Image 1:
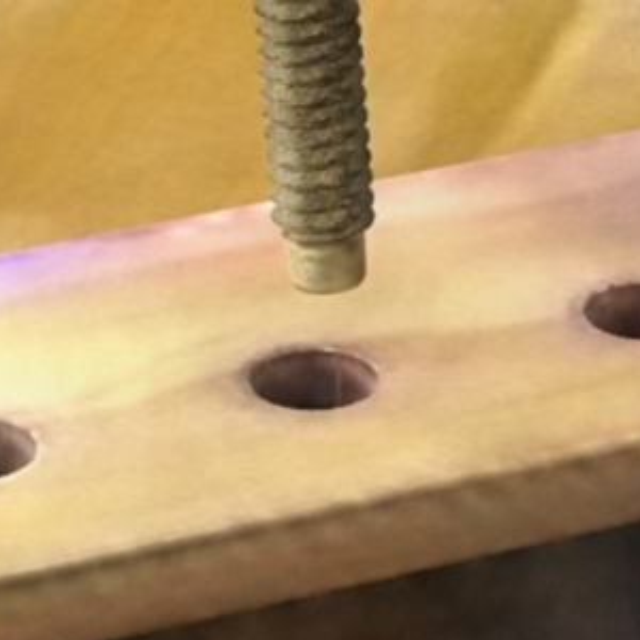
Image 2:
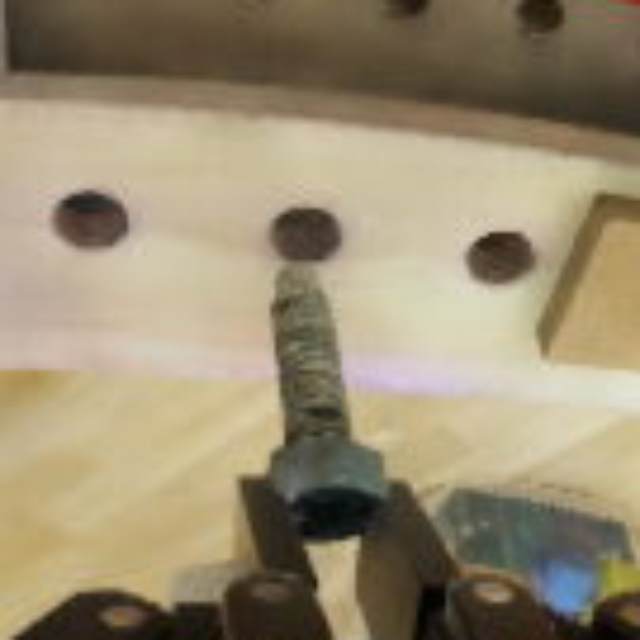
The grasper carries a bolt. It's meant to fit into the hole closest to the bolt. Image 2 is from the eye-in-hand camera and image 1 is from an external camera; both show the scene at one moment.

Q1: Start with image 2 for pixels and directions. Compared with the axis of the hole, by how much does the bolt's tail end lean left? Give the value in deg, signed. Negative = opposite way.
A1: -1.0

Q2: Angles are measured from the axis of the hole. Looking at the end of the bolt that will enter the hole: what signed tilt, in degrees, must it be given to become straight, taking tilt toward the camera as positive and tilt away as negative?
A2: -4.6°

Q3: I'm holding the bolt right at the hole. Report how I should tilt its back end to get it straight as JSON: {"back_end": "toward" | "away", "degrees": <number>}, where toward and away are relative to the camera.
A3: {"back_end": "toward", "degrees": 4.6}
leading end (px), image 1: (328, 281)
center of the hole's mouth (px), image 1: (314, 378)
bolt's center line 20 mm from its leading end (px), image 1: (315, 112)
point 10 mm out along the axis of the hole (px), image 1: (313, 297)
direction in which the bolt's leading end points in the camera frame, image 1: [0.08, 0.90, 0.43]
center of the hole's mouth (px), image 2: (304, 236)
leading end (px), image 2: (297, 277)
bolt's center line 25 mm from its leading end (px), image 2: (311, 385)
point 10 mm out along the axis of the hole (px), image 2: (308, 271)
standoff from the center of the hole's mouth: 11.2 mm
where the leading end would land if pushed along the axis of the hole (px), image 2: (292, 238)
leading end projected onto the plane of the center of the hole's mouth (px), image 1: (329, 371)

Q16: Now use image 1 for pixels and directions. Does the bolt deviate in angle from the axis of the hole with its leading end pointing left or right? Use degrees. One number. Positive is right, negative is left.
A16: 3.5
